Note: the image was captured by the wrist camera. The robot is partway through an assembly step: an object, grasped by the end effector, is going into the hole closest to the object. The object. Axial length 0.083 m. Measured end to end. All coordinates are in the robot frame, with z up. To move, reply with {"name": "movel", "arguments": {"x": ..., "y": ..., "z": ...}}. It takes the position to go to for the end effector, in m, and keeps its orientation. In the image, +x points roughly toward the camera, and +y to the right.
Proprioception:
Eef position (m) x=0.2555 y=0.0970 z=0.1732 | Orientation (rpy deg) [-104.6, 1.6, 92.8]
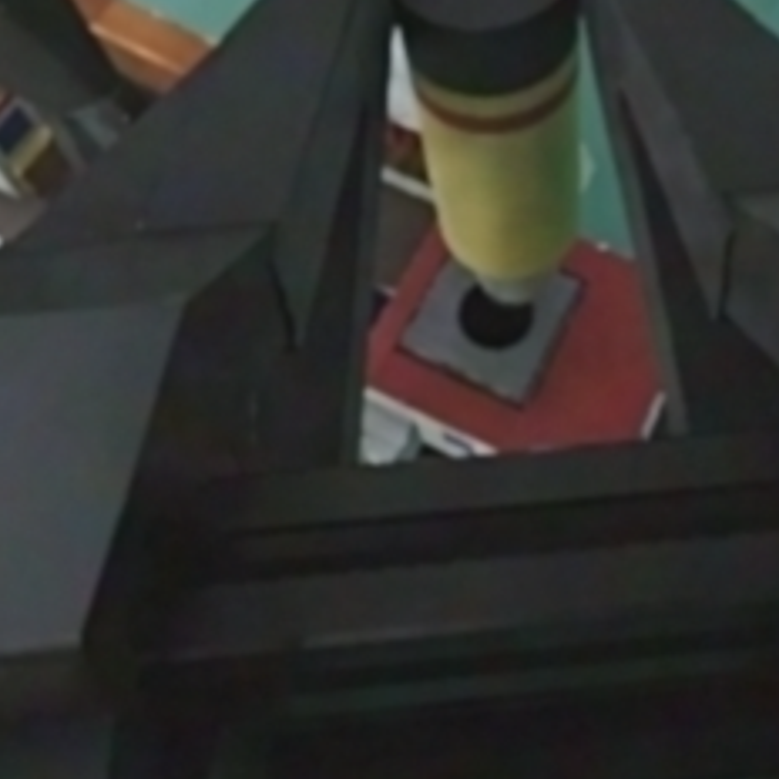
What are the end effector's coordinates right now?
x=0.2555 y=0.0970 z=0.1732
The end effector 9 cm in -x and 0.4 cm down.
{"name": "movel", "arguments": {"x": 0.1655, "y": 0.0970, "z": 0.1692}}
